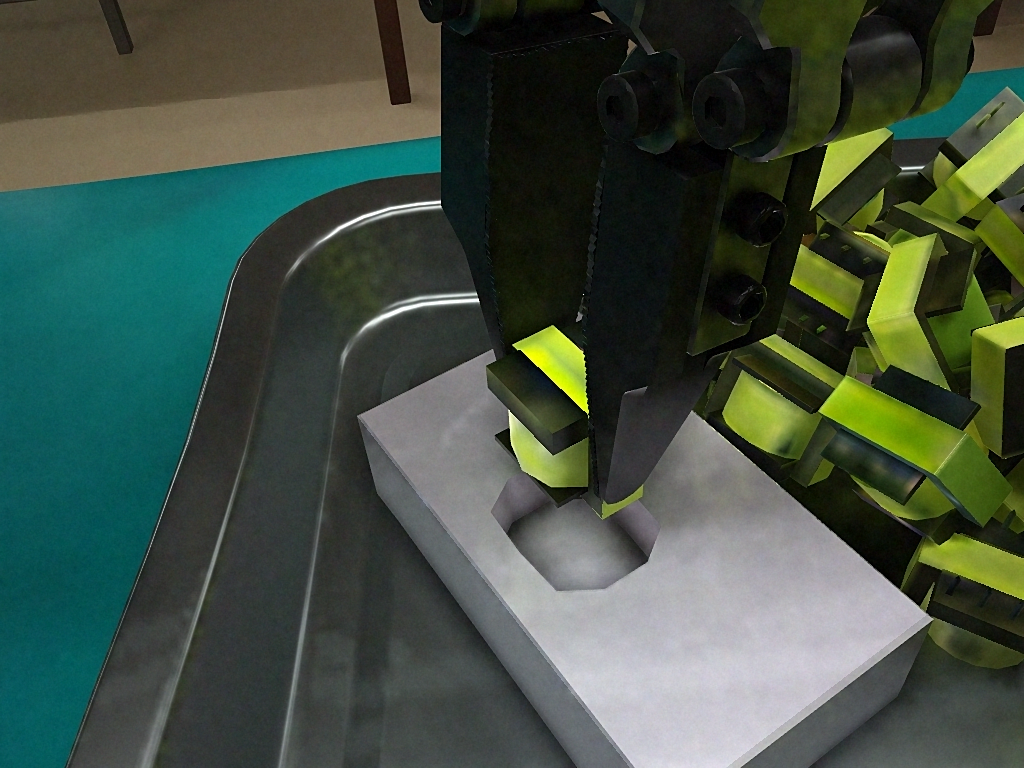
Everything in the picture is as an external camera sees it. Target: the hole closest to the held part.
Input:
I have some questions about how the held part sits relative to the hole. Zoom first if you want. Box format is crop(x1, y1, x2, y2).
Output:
crop(430, 270, 760, 600)
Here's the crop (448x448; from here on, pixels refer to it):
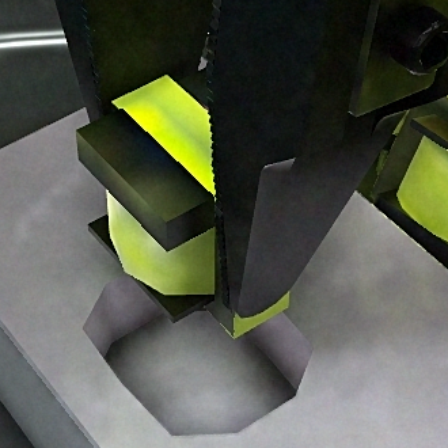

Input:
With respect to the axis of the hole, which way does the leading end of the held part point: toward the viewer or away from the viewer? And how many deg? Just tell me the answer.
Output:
1 deg toward

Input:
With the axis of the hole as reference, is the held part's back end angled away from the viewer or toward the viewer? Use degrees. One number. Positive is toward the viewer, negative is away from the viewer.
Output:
-1

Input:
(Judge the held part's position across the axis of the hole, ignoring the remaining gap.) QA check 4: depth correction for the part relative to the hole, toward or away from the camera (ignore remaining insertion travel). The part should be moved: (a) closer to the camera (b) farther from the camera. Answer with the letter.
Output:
a

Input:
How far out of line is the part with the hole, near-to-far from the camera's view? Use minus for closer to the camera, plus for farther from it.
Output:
+8.8 mm

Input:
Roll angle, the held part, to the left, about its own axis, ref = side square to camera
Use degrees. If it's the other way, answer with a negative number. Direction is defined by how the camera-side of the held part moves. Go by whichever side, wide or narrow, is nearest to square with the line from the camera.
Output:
-36

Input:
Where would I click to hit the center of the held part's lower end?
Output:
(196, 256)

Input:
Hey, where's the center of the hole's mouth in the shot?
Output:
(196, 337)

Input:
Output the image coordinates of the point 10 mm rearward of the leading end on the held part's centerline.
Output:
(195, 196)

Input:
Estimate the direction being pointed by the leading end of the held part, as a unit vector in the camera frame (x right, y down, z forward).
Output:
[0.05, 0.72, 0.69]

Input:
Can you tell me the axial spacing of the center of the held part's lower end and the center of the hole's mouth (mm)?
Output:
3.9

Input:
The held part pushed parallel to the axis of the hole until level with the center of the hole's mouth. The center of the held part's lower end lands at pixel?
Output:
(196, 277)
